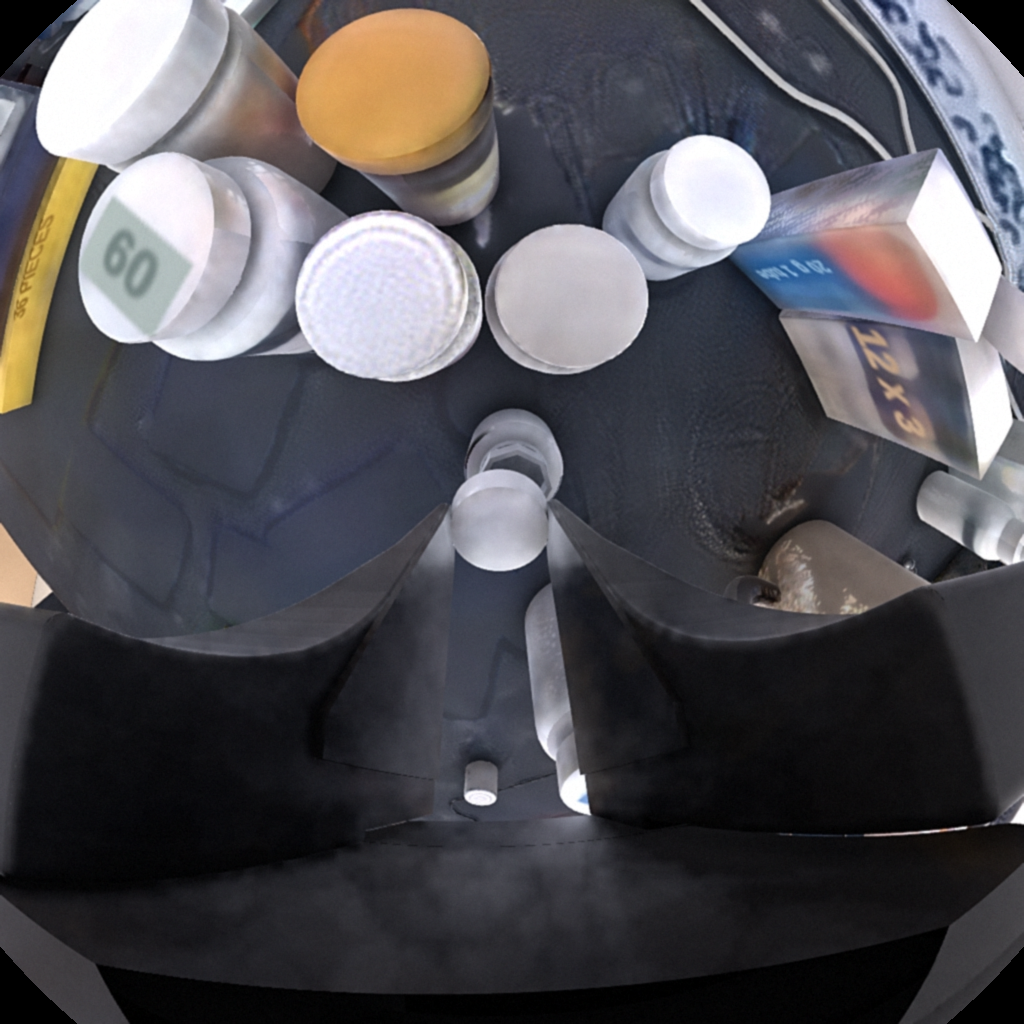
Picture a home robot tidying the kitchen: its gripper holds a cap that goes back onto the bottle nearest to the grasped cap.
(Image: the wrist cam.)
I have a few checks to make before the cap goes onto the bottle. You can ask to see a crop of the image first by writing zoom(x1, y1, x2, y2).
zoom(430, 400, 620, 590)
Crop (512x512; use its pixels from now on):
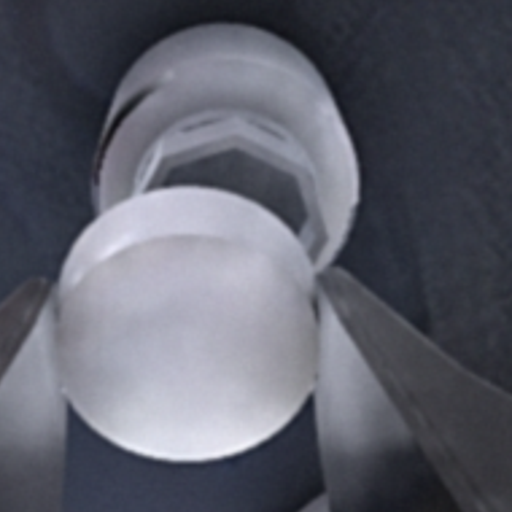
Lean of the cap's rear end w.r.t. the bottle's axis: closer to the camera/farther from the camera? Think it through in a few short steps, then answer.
If it were straight, the cap would be seen about 23° from end-on
It's seen about 31° from end-on
Its rear end leans 31 - 23 = 8° farther from the camera, so its leading end points closer to the camera
Answer: Farther
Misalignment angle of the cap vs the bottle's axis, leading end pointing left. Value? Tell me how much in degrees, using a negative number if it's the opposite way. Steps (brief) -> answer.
Leading end at (187, 298)
10 mm back along its center line: (188, 350)
If it were straight, that would be at (187, 337)
The difference has a component of 0.0 px left
At about 10.25 px/mm, that's 0.0 / 10.25 = 0.0 mm
Its rear end leans asin(0.0 / 10) = 0° that way
Answer: 0
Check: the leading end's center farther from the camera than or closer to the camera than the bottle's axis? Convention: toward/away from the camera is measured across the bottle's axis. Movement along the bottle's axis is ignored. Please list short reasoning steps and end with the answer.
Leading end at (187, 298), bottle at (228, 231)
Gap along the axis ≈ 6.9 mm
Pushed straight on, it lands at (187, 274)
Its miss has a component of 40.5 px farther from the camera
Scale that way ≈ 8.59 px/mm
Offset = 40.5 / 8.59 = 4.7 mm
Answer: Farther
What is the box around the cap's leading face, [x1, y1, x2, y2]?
[59, 181, 315, 403]
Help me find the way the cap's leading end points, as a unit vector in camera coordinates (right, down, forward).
[-0.03, -0.51, 0.86]
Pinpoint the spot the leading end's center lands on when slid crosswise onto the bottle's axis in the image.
(230, 254)
